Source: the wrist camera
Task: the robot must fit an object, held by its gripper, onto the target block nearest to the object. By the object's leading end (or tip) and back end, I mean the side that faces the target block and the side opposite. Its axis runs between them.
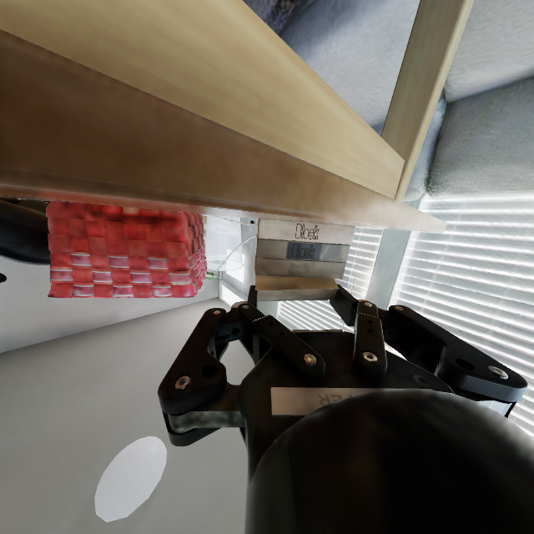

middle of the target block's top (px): (296, 273)
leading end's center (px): (295, 280)
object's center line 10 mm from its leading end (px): (294, 288)
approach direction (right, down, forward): [0.08, -0.96, -0.27]
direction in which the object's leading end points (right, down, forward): [0.01, -0.81, -0.59]
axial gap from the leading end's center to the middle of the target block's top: 8.8 mm
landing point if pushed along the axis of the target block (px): (296, 271)
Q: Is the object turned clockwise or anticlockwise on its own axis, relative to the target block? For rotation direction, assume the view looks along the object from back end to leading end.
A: anticlockwise
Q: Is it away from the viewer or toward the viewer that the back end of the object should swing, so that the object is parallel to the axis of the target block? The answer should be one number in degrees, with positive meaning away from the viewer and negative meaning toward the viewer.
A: -21
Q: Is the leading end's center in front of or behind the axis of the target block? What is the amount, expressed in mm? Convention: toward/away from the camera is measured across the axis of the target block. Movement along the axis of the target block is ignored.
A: Hard to tell from this view: probably between 5.0 mm in front and 8.0 mm behind. I'd look again from closer, or from another side.
